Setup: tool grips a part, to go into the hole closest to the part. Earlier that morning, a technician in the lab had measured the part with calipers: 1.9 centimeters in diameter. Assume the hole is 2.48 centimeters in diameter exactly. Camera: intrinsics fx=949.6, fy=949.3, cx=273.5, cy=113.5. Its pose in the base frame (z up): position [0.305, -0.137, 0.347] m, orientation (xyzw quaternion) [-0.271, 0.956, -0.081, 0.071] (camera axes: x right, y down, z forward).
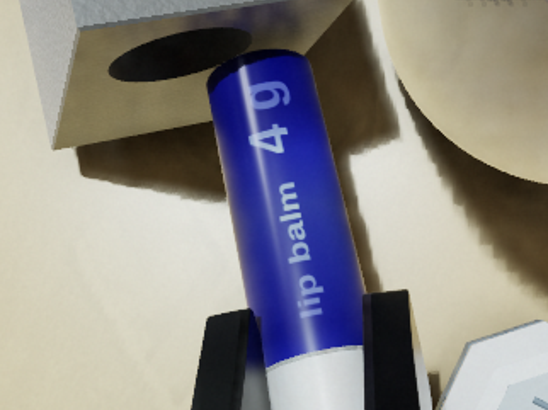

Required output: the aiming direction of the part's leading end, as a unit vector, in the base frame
[0.68, -0.69, -0.25]
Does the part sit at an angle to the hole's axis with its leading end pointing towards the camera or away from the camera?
away
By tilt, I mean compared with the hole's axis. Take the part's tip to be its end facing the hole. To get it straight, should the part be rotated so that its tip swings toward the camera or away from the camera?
Toward the camera
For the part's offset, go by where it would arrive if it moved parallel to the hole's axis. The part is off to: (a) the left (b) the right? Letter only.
b
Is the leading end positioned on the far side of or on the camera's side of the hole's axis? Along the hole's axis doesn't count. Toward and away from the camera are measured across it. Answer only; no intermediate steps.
far side
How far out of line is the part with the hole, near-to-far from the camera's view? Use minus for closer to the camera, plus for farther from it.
+10 mm
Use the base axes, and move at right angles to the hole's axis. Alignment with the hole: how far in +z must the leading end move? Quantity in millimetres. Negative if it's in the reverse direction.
11
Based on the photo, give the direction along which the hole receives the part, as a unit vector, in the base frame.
[0.73, -0.68, 0.00]
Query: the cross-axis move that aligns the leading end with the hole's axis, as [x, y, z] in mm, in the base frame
[7.7, 8.3, 11.0]
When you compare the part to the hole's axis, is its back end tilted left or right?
left
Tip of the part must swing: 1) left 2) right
1
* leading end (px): (258, 75)
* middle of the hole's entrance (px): (181, 56)
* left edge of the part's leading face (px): (206, 86)
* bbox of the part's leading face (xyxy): [206, 46, 310, 101]
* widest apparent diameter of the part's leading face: 106 px
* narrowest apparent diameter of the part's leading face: 52 px
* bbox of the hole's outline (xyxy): [108, 27, 252, 82]
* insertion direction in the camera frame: [-0.25, -0.94, 0.21]
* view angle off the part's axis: 61°
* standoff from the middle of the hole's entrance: 4 mm
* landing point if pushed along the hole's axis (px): (253, 54)
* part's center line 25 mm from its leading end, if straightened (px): (295, 210)
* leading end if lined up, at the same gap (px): (186, 78)
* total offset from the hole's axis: 16 mm
